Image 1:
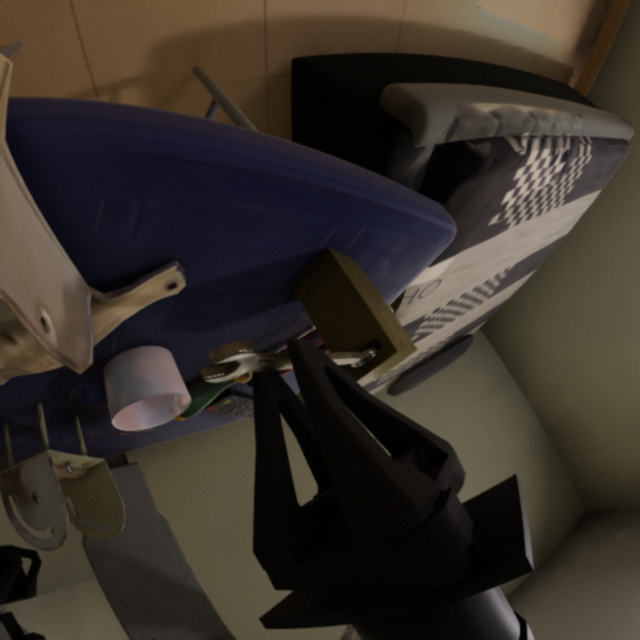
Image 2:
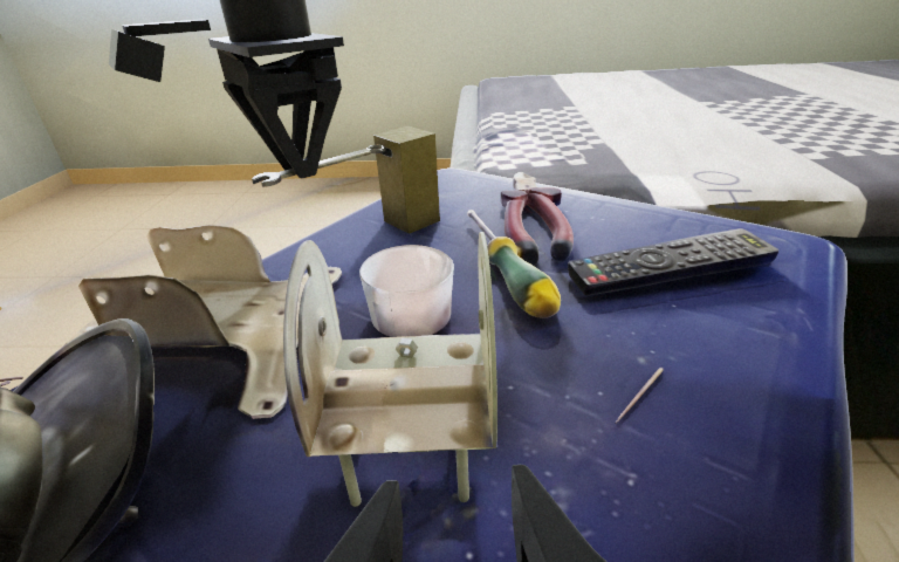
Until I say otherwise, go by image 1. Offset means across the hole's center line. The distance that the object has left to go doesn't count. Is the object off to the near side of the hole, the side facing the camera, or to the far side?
near
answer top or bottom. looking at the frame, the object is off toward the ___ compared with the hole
bottom
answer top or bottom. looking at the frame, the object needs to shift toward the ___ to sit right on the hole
top
